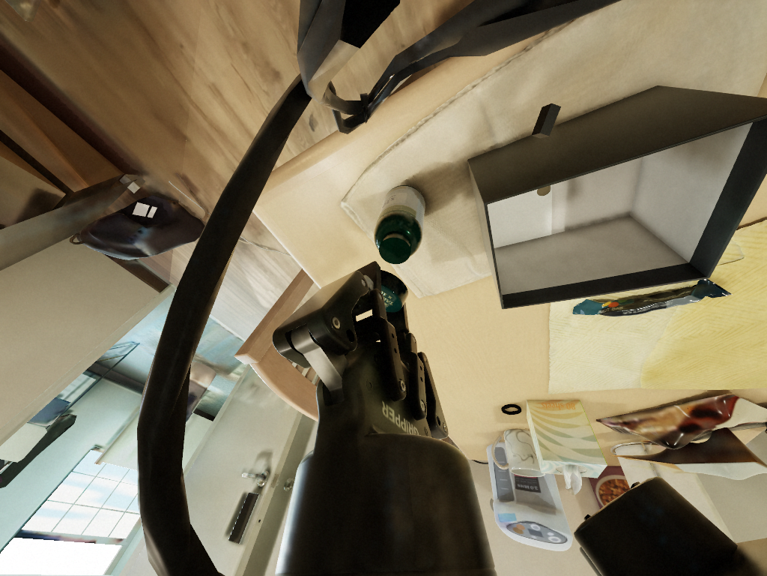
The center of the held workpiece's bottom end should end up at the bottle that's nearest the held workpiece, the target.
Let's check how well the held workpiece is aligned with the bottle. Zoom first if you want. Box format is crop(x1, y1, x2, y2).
crop(340, 200, 450, 310)
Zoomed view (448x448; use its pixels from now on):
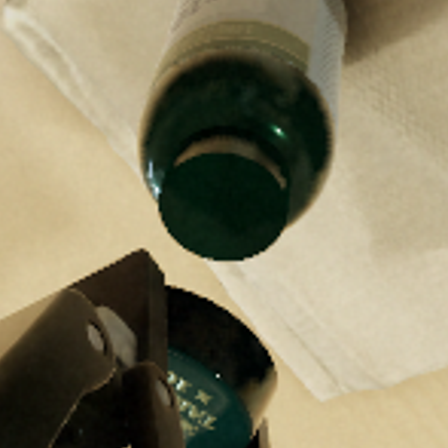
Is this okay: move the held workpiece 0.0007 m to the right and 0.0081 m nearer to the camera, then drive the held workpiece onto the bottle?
No. Tilt the held workpiece's tail end 15° to the right and 13° nearer to the camera, pivoting on its leading end. Then make that move, and slide it straight on.
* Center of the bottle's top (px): (222, 209)
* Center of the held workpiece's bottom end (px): (190, 349)
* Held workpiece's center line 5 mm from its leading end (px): (180, 367)
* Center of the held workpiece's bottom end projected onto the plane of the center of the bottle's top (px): (213, 236)
